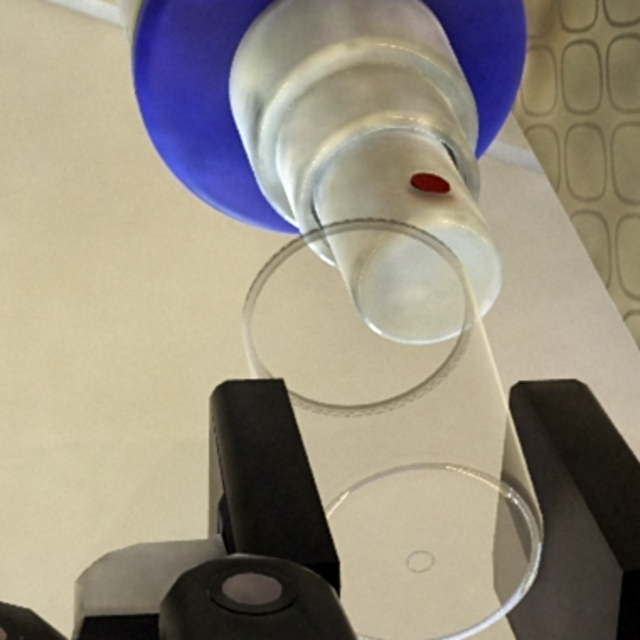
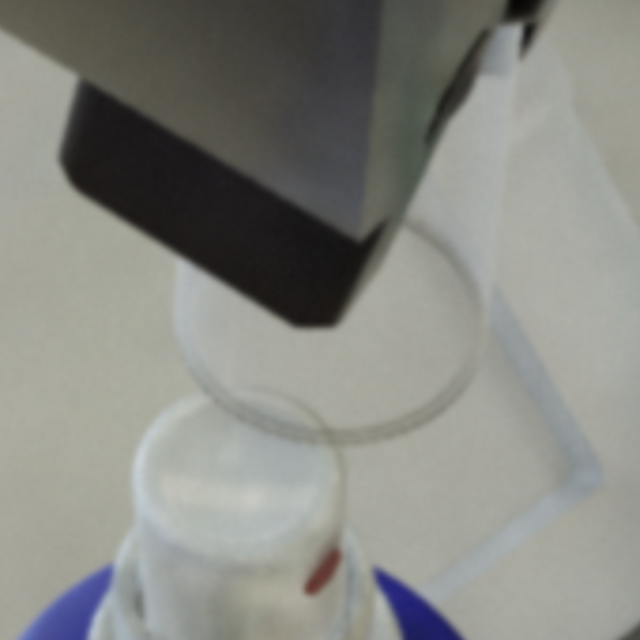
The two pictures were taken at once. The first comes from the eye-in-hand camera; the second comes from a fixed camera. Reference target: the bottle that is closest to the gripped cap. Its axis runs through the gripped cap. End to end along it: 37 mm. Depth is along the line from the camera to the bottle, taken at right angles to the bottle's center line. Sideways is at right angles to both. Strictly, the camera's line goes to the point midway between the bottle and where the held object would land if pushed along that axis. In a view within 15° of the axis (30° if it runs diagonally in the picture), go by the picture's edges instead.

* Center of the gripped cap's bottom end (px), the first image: (357, 318)
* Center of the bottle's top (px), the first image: (429, 284)
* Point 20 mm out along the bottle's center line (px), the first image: (477, 394)
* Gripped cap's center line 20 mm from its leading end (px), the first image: (388, 439)
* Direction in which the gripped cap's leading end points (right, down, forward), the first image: [-0.04, -0.55, 0.83]
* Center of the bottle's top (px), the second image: (240, 469)
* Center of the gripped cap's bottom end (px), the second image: (330, 318)
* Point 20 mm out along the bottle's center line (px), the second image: (241, 316)
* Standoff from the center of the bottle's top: 9.3 mm
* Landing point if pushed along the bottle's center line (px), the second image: (326, 387)
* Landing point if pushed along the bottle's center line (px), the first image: (340, 269)

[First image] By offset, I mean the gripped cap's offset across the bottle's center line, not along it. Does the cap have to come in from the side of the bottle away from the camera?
No

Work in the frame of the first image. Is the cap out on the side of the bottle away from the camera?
No

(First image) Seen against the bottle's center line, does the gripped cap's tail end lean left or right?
Left

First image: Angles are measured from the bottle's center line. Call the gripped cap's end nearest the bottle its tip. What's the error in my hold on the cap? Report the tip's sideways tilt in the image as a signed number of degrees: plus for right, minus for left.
3°

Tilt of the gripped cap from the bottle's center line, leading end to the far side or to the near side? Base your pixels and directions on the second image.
Near side
